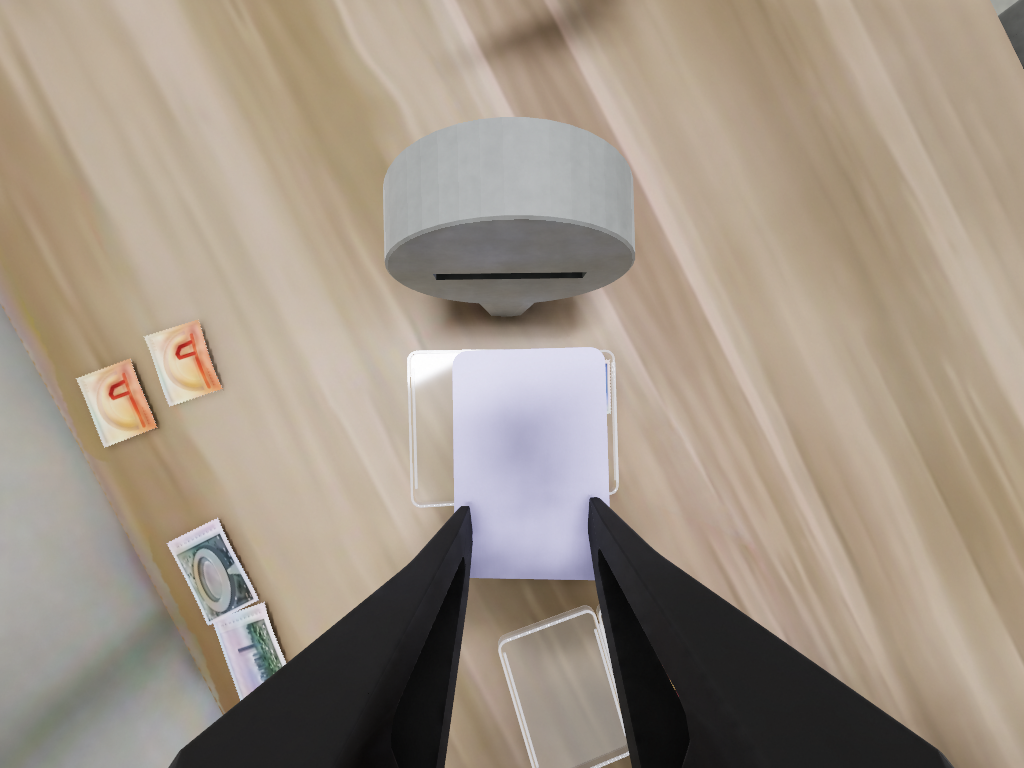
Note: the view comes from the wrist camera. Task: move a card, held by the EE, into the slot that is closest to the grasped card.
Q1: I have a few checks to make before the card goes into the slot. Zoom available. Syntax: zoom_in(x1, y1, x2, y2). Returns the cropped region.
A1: zoom_in(260, 180, 760, 680)
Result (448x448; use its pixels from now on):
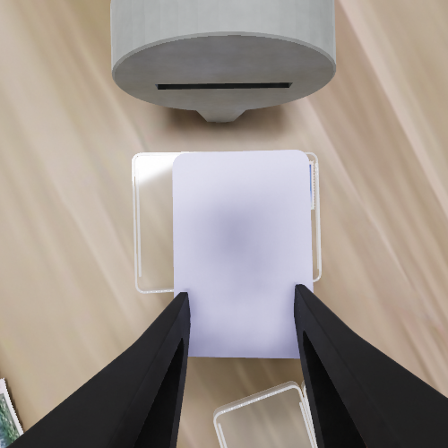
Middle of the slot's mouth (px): [224, 86]
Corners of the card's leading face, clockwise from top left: [176, 153], [304, 149], [302, 150], [178, 154]
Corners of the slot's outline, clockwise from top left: [154, 84], [293, 82], [288, 87], [157, 89]
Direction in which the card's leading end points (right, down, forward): [-0.02, -1.00, 0.04]
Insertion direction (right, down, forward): [-0.03, -1.00, 0.01]
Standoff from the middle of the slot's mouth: 2.8 cm
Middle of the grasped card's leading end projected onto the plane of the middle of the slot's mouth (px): [237, 79]

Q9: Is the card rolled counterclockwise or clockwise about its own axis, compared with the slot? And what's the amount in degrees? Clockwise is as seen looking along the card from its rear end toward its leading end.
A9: 6° counterclockwise

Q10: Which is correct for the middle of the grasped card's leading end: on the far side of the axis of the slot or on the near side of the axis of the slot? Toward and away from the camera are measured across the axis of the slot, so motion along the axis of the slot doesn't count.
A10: Near side

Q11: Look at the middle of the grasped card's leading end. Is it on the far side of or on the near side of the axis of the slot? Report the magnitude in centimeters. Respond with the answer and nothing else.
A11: 0.7 cm to the near side

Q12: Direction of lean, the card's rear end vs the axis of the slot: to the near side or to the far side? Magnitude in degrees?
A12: 2° to the near side

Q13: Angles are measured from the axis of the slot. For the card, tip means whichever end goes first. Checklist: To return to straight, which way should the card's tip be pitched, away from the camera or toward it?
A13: The tip should be pitched 2° toward the camera.
